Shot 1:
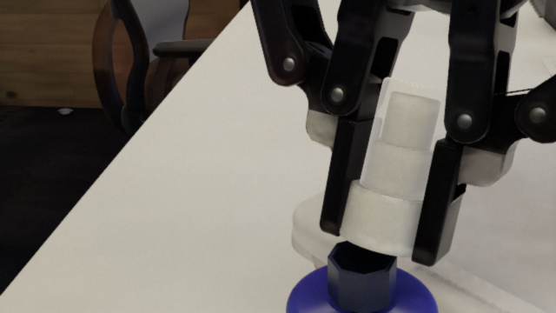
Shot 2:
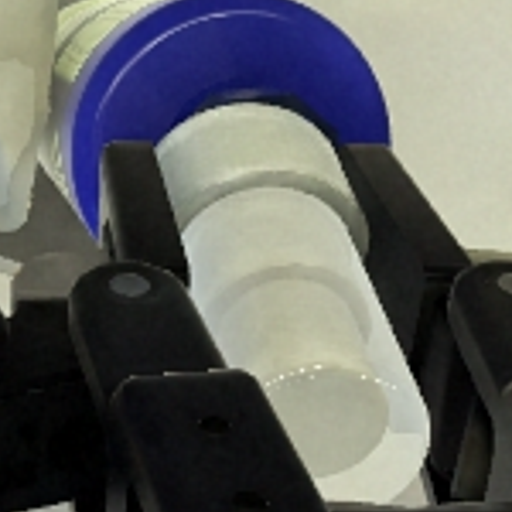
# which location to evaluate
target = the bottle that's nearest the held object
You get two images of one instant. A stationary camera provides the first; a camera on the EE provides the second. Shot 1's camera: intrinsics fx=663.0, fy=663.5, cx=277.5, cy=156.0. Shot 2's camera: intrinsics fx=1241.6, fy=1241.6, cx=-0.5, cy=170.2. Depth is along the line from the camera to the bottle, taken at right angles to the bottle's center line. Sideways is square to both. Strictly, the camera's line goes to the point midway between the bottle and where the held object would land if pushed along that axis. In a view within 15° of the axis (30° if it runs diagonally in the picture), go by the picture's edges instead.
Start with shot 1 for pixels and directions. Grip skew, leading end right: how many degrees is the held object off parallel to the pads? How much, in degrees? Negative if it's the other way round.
0
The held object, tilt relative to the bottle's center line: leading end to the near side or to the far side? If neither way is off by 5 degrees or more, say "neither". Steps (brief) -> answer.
If it were straight, the held object would be seen about 57° from end-on
It's seen about 76° from end-on
Its tail end leans 76 - 57 = 19° to the far side, so its leading end points to the near side
Answer: near side
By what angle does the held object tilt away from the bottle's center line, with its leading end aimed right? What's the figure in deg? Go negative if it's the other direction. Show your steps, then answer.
Leading end at [382, 242]
50 mm back along its center line: [418, 87]
If it were straight, that would be at [386, 94]
The difference has a component of 34.3 px right
At about 3.44 px/mm, that's 34.3 / 3.44 = 10.0 mm
Its tail end leans asin(10.0 / 50) = 12° that way, so its leading end points left
Answer: -12
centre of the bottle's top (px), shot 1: [362, 256]
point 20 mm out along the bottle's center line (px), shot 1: [362, 202]
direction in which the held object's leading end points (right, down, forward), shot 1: [-0.20, 0.97, 0.15]
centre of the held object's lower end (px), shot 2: [238, 194]
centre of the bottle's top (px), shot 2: [268, 169]
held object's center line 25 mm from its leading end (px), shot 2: [273, 301]
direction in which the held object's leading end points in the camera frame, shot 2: [0.00, -0.49, 0.87]
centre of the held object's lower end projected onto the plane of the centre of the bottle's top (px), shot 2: [228, 188]
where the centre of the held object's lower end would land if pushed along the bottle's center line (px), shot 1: [381, 256]
